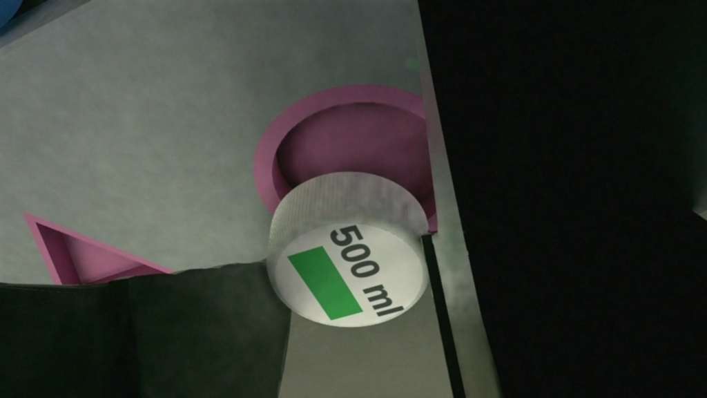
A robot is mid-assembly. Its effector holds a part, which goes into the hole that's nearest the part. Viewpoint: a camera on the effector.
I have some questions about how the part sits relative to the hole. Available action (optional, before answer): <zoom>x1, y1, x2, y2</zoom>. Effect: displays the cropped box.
<zoom>110, 10, 480, 380</zoom>
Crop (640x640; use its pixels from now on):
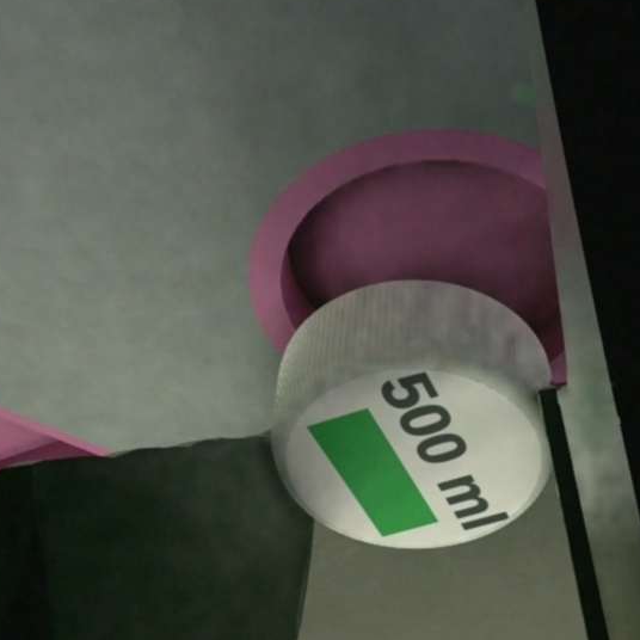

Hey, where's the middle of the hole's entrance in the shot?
[438, 292]

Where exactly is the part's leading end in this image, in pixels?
[415, 389]

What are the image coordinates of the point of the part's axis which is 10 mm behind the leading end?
[414, 449]

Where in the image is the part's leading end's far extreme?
[415, 481]

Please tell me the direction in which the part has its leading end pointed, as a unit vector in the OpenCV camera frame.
[0.01, -0.63, 0.78]

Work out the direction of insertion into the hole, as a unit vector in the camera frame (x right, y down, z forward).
[0.01, -0.69, 0.72]

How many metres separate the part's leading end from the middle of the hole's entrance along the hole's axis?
0.007 m

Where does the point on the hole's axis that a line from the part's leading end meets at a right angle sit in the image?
[438, 332]

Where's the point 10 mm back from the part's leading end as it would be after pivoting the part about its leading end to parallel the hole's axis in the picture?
[414, 454]

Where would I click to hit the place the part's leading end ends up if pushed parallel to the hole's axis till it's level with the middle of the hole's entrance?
[415, 349]

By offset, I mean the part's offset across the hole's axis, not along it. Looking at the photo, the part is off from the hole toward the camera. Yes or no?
No

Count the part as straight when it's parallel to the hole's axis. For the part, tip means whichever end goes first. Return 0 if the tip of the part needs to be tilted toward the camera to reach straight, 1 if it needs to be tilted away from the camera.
0
